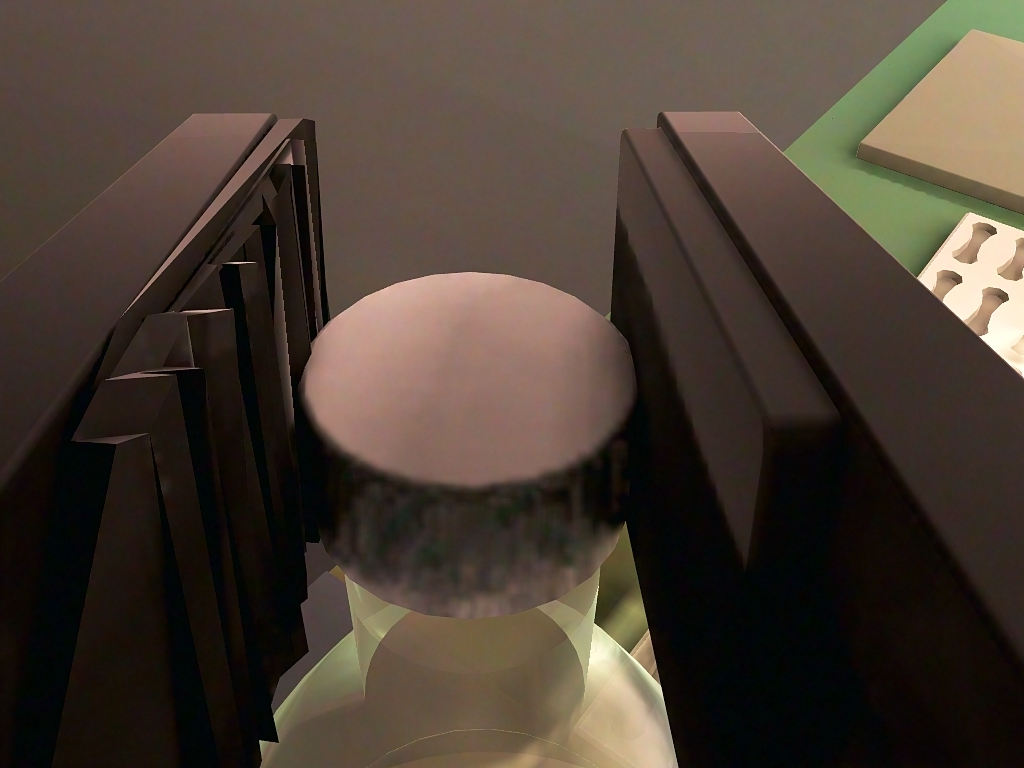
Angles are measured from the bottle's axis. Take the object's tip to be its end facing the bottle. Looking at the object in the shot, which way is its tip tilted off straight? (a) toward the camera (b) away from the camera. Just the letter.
a
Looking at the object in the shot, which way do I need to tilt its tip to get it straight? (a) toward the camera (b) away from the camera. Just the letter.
b
